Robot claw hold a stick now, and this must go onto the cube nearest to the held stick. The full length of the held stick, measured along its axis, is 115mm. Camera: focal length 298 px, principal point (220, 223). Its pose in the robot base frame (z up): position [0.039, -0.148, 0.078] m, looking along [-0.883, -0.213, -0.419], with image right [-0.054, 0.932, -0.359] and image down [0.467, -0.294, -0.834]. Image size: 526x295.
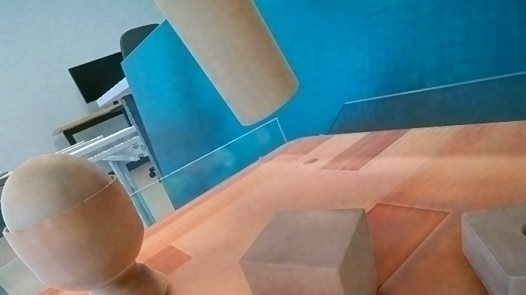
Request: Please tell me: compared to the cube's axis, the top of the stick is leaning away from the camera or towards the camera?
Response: towards
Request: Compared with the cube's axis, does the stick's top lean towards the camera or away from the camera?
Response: towards
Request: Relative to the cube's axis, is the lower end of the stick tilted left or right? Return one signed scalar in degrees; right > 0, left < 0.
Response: 15
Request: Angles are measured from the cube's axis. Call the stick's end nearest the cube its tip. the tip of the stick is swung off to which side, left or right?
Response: right
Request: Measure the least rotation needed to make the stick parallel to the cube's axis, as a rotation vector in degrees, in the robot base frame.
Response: [-15, -8, 0]
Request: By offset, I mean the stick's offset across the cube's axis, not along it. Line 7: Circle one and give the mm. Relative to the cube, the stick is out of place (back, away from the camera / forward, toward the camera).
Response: Forward, toward the camera, 2.0 mm
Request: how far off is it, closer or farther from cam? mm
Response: closer, 2.0 mm
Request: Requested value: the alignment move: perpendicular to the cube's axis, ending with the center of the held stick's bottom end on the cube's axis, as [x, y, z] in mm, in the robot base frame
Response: [-2.1, -1.5, 0.0]
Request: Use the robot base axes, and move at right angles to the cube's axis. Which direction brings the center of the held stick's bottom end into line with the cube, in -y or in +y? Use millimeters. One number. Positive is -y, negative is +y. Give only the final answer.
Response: 1.5
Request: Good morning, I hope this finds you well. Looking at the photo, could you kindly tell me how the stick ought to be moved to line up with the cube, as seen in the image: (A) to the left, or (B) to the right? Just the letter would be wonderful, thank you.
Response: A
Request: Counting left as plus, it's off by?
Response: -1.6 mm
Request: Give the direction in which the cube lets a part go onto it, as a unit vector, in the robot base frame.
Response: [0.00, 0.00, -1.00]
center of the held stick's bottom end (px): (269, 104)
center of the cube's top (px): (301, 234)
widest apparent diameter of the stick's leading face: 71 px
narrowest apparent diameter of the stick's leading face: 19 px
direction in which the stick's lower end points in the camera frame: [0.60, 0.65, 0.47]
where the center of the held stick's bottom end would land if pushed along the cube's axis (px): (307, 236)
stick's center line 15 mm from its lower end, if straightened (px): (248, 33)
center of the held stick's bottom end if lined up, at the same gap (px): (262, 106)
